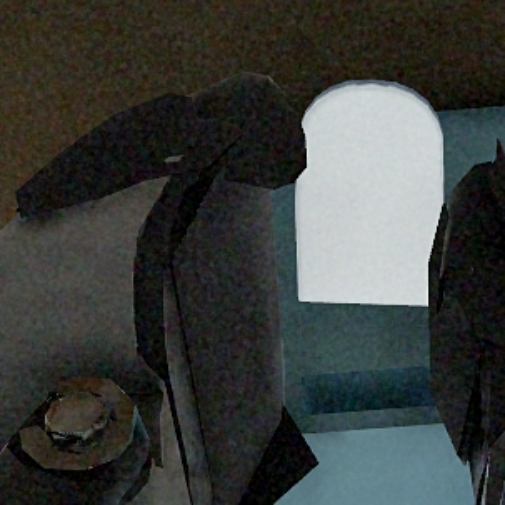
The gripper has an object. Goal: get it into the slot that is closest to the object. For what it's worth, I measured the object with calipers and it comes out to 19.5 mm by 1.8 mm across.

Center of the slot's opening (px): (380, 389)
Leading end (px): (367, 300)
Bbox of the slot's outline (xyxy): [300, 363, 462, 415]
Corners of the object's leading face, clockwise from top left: (299, 293), (436, 297), (436, 307), (298, 302)
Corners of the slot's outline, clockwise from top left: (301, 375), (457, 363), (462, 403), (300, 415)
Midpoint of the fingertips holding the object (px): (370, 203)
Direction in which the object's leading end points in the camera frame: [-0.02, 0.75, 0.66]
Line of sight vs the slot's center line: 34.1°
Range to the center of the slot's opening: 16.2 cm
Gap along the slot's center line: 0.0227 m
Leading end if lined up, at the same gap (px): (369, 298)
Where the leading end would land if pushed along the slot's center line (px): (378, 390)
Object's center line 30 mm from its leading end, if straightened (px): (348, 142)
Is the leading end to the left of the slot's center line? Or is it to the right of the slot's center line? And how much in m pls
Left, 0.0004 m
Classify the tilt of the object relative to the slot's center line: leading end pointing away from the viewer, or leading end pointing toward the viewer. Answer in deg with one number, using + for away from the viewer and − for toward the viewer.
-3.9
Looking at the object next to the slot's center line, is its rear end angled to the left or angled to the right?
Right
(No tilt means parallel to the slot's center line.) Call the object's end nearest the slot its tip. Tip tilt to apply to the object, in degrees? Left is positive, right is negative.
-5.4°
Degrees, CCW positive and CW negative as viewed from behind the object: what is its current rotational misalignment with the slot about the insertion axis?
-4.0°
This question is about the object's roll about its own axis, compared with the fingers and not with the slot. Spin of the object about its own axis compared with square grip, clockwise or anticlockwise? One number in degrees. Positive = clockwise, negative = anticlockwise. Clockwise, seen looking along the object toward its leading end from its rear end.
-0.5
